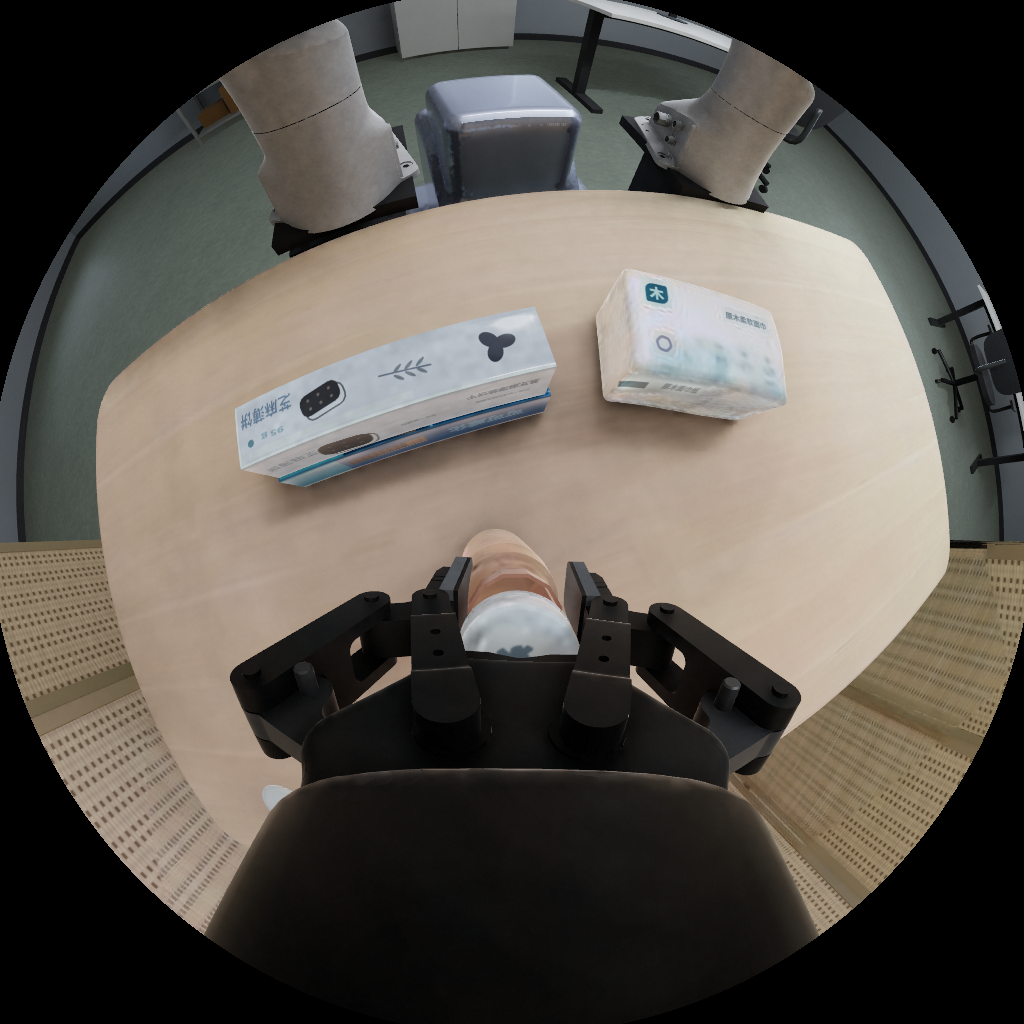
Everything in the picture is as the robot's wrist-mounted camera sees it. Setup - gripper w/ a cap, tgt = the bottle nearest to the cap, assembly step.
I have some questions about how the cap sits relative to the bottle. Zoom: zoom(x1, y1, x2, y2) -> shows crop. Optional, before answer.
zoom(390, 540, 620, 770)
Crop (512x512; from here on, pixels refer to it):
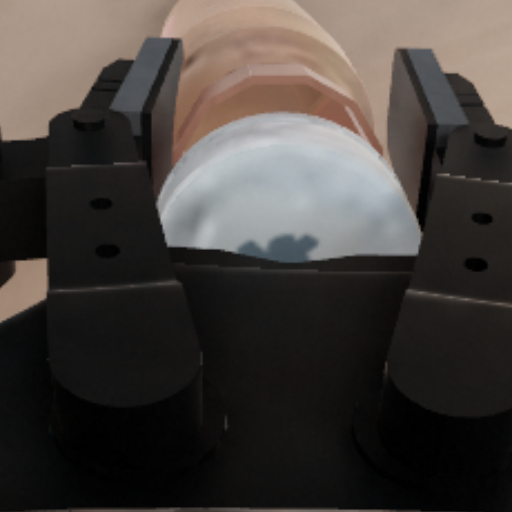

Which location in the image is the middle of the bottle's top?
(279, 177)

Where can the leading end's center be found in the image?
(281, 236)

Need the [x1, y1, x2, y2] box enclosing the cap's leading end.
[153, 111, 409, 349]

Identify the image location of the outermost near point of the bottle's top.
(256, 74)

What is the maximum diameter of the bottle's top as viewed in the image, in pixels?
213

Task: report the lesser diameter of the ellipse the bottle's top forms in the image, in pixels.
200

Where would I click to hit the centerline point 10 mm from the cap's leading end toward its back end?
(283, 257)

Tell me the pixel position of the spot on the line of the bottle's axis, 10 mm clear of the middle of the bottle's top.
(283, 195)

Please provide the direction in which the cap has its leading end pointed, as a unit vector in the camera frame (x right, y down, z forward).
[-0.01, 0.05, 1.00]

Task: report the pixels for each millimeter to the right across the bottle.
6.2

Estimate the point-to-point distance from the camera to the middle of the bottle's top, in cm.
13.2 cm

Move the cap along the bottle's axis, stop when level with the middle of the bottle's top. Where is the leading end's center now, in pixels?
(279, 226)

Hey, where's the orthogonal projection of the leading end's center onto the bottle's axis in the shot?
(281, 185)

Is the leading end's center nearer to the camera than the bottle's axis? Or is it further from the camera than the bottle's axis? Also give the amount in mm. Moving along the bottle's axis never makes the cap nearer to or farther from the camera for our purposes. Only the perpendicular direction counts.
8.4 mm further

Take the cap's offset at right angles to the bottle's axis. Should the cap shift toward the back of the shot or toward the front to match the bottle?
Toward the front

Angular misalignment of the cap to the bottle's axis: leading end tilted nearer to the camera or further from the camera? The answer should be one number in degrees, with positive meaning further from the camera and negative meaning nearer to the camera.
2
